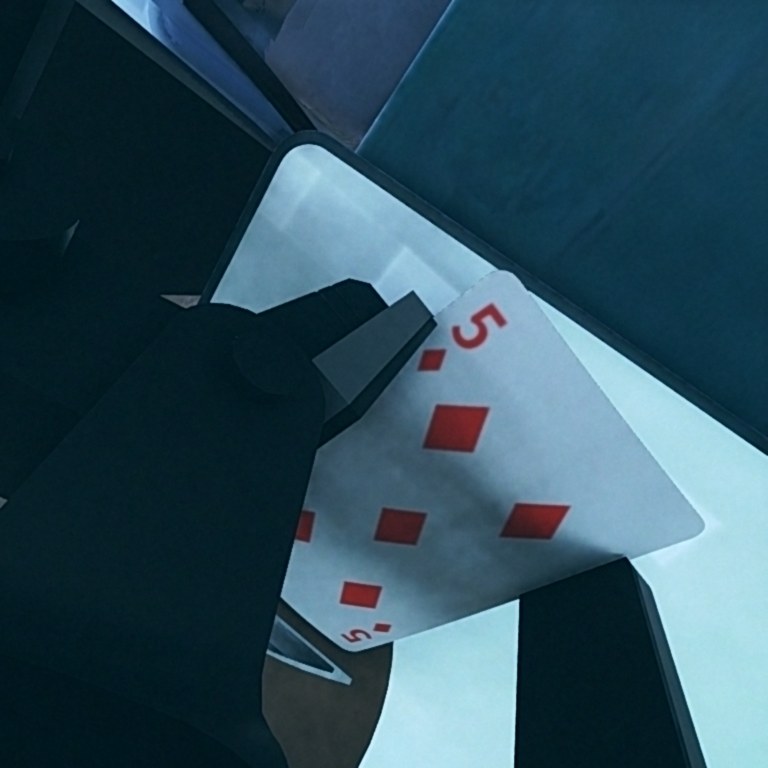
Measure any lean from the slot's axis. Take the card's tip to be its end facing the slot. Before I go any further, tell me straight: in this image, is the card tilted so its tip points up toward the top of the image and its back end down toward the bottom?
No
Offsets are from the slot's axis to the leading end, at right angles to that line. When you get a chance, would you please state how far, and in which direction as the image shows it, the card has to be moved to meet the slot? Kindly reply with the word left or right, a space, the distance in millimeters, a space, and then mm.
left 6.3 mm
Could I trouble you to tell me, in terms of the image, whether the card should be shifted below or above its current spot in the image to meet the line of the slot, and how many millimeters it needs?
Below, 4.5 mm
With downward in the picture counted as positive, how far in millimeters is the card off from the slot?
-4.5 mm
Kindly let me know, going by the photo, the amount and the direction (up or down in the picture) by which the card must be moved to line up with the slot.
Down, 4.5 mm
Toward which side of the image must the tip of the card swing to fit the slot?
Right
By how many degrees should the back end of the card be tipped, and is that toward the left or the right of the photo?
16°, toward the left.
